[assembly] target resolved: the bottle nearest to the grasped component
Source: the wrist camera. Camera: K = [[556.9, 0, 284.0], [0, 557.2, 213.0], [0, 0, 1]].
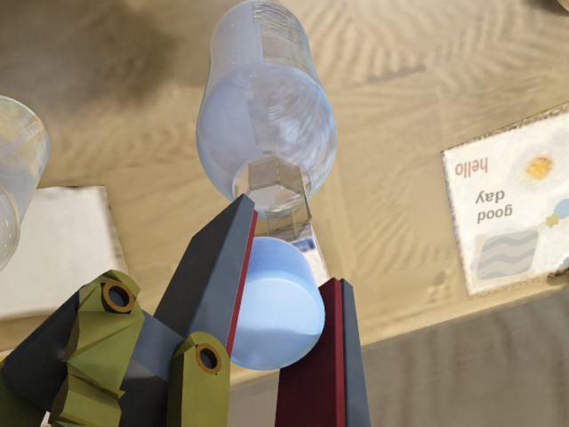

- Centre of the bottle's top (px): (273, 214)
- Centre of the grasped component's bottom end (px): (259, 284)
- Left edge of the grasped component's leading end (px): (206, 289)
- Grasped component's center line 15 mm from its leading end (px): (265, 310)
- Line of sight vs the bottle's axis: 32 degrees
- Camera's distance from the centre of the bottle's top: 19.0 cm
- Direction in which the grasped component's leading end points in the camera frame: [-0.14, -0.36, 0.92]
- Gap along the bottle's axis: 0.030 m
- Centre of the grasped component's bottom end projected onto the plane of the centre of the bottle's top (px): (257, 228)

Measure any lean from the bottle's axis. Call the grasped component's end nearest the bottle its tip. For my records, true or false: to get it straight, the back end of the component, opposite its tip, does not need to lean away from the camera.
False

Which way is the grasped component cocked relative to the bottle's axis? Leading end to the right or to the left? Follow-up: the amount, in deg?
5 degrees left

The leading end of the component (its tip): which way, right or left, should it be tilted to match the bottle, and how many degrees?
Right, 5°

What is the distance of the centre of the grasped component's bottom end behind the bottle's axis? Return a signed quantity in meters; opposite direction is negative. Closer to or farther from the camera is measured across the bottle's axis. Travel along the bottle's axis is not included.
0.005

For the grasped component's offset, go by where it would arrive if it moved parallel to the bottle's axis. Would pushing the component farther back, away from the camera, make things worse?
Yes

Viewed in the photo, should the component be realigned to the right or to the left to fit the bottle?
Right

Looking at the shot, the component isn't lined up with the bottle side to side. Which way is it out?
Left
